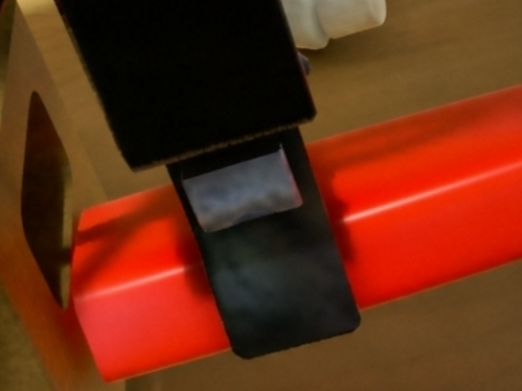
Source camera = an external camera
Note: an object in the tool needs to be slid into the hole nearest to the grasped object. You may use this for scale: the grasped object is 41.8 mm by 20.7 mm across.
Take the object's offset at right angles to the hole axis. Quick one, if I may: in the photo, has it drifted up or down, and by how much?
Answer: Down, 19 mm
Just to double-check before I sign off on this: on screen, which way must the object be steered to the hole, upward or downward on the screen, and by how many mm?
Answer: Upward, 19 mm
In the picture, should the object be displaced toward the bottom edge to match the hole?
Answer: No
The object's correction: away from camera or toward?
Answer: Toward the camera.
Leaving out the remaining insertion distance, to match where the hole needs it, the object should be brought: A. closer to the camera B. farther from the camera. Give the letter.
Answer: A
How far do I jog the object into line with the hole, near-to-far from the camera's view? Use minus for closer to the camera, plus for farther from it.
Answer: -4 mm
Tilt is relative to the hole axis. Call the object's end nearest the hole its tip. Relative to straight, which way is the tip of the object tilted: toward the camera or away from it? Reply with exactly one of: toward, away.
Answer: toward
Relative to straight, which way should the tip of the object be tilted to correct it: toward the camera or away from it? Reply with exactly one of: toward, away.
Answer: away
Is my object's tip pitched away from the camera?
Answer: No.
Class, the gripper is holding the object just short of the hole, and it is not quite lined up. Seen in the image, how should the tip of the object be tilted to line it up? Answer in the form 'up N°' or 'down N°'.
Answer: up 2°
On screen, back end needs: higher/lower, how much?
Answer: Lower, 2°
